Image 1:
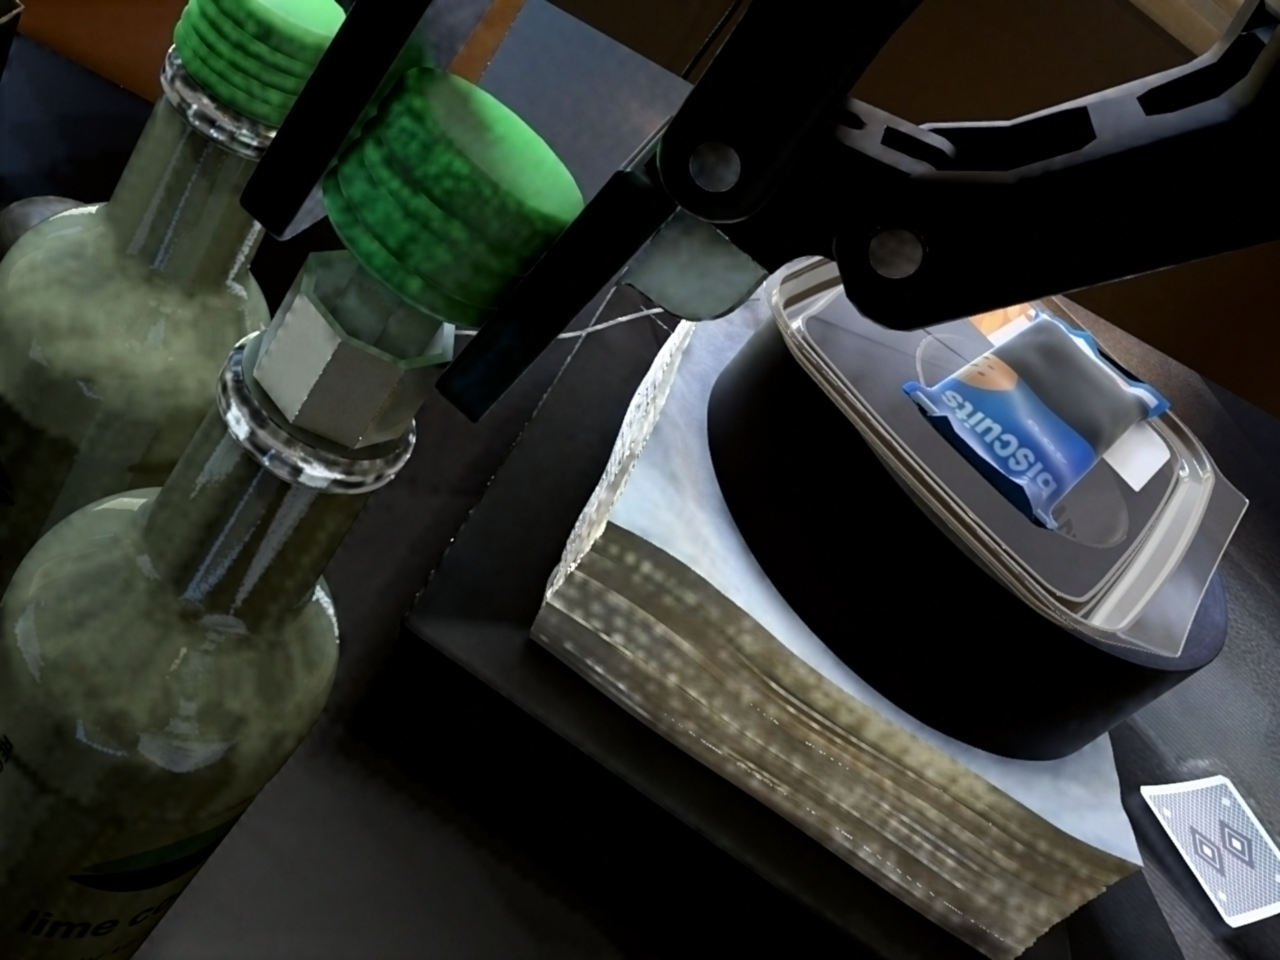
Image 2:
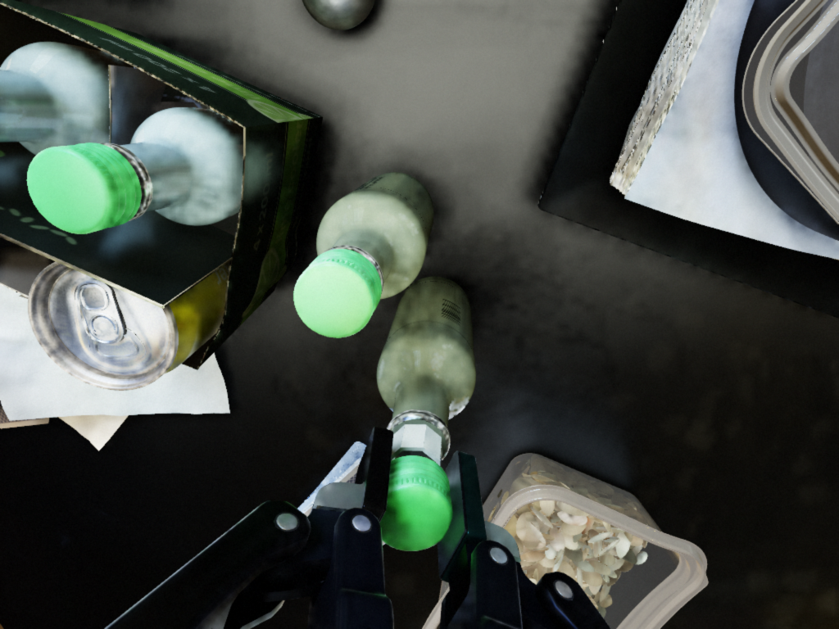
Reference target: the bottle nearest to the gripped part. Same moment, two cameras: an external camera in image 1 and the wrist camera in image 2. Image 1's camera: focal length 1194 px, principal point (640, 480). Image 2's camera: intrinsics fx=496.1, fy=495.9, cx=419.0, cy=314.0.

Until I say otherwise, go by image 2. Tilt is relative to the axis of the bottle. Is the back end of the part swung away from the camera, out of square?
No
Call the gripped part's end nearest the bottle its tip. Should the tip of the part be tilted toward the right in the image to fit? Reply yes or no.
yes
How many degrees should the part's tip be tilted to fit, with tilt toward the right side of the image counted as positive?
7°
